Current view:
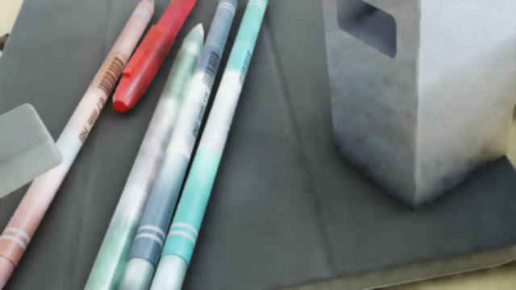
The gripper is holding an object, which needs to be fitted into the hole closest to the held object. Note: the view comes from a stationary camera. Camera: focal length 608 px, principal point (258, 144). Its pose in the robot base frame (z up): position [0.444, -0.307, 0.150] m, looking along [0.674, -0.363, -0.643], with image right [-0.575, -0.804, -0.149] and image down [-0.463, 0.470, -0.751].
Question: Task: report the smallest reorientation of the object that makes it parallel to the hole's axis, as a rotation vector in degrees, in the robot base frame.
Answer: [5, 0, 1]

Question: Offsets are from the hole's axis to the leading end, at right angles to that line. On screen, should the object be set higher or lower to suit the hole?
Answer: lower

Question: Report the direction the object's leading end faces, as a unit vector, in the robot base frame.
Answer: [-0.06, -0.99, 0.08]

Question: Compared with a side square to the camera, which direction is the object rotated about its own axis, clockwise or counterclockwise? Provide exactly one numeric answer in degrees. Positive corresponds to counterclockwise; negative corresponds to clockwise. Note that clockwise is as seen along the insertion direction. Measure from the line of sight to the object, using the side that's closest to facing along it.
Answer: -32.6

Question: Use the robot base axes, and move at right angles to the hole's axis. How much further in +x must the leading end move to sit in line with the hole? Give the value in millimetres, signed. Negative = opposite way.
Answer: -4.2

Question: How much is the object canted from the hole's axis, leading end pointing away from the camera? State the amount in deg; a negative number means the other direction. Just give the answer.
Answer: -3.1

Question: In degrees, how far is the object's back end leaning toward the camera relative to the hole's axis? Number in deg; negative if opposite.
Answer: -3.1

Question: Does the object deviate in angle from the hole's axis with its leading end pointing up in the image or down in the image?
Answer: Up

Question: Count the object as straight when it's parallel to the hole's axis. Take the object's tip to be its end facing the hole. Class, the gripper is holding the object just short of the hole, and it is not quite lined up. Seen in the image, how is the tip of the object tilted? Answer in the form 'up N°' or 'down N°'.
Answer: up 3.4°

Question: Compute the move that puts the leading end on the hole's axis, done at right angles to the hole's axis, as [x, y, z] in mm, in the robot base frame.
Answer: [-4.2, 0.2, -8.2]

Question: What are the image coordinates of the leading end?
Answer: (47, 130)

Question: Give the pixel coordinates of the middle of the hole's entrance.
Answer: (364, 22)

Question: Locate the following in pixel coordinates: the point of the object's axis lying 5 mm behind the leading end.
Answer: (25, 142)

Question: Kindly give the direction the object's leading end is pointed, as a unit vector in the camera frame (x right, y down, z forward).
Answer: [0.82, -0.50, 0.27]

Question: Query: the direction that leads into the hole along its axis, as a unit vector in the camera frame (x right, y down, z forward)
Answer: [0.83, -0.45, 0.33]

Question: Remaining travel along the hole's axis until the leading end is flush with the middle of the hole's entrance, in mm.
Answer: 81.7 mm

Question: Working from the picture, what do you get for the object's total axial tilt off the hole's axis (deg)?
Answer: 4.7
